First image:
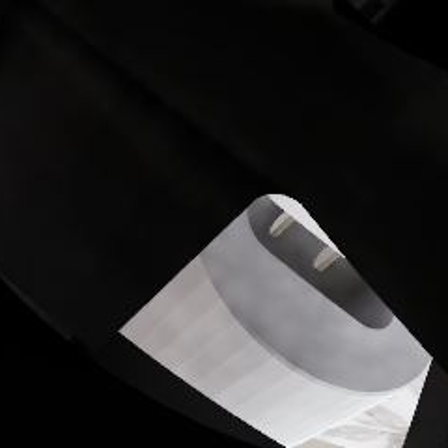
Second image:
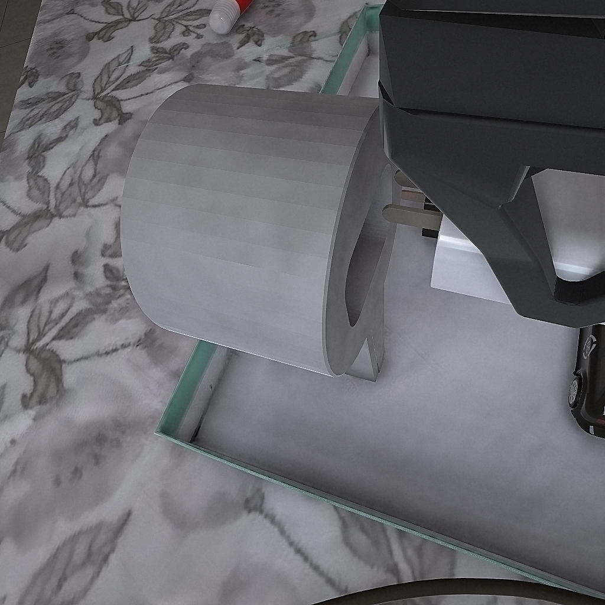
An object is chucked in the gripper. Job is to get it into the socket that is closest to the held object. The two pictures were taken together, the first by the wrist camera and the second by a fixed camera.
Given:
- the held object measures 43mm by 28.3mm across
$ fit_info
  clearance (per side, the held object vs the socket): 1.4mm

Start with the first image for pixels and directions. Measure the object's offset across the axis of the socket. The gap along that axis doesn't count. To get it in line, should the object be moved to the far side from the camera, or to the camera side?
To the far side from the camera, 15 mm.

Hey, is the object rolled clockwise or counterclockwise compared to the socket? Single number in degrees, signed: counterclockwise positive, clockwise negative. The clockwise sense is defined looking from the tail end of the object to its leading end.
+2

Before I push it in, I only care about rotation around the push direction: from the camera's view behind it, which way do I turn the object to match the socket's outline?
Clockwise

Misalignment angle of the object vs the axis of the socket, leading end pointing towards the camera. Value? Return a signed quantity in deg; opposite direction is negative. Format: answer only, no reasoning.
+1
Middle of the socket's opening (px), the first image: [329, 248]
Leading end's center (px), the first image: [294, 249]
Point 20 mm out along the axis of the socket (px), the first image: [383, 202]
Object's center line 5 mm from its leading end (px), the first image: [307, 237]
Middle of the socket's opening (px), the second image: [371, 246]
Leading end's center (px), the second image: [388, 193]
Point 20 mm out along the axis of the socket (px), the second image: [441, 259]
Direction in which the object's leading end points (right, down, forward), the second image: [-0.93, -0.23, 0.30]
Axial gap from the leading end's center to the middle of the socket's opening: 3 mm
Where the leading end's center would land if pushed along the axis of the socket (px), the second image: [378, 191]
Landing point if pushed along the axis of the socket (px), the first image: [286, 255]
